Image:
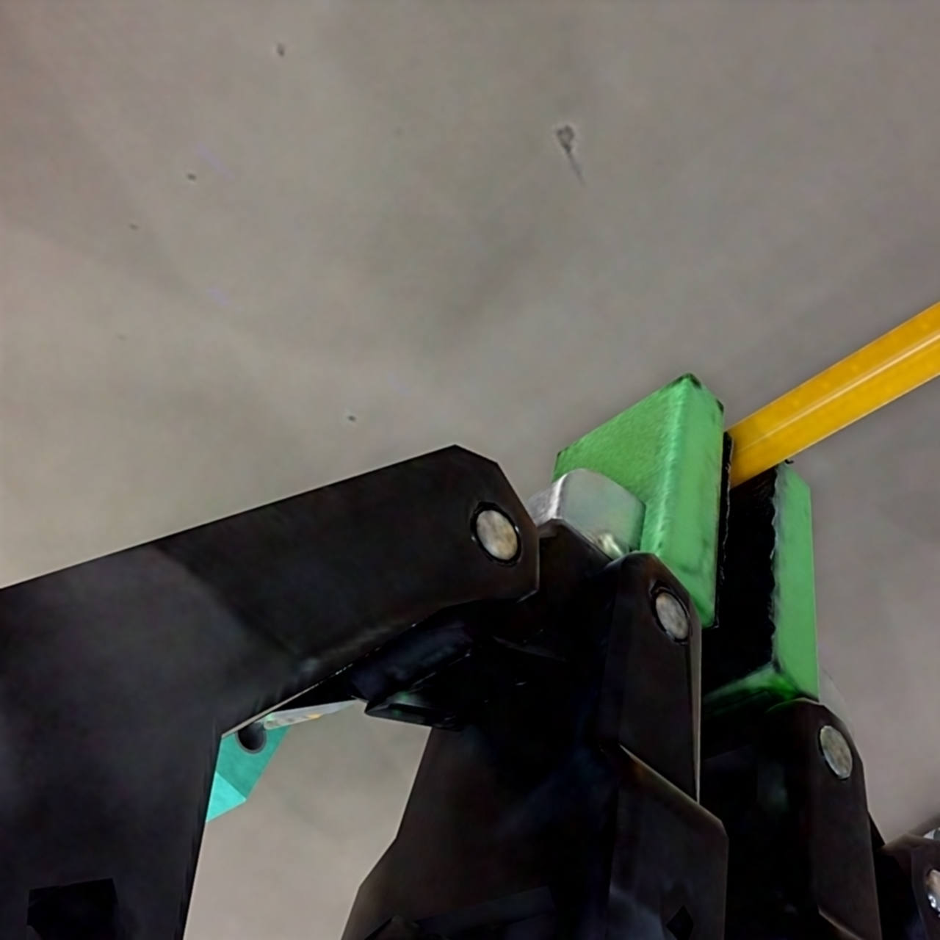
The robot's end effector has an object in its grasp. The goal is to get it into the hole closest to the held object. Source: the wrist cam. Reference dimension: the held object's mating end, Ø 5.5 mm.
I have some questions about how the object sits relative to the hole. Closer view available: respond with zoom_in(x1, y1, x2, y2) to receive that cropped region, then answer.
zoom_in(200, 690, 300, 790)
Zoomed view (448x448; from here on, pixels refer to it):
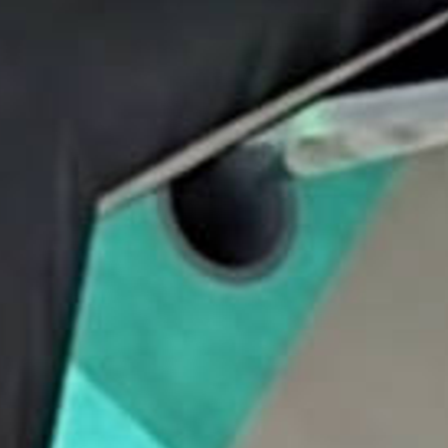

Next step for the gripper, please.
Swing the object's tail end 5° away from the camera, pivoting on its leading end. Then slide it straight in.
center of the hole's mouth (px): [227, 201]
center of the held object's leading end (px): [258, 181]
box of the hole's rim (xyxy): [168, 133, 285, 269]
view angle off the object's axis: 34°
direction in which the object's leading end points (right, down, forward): [-0.64, 0.45, 0.62]
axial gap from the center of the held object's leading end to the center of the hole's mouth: 0.3 cm
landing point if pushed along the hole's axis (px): [222, 203]
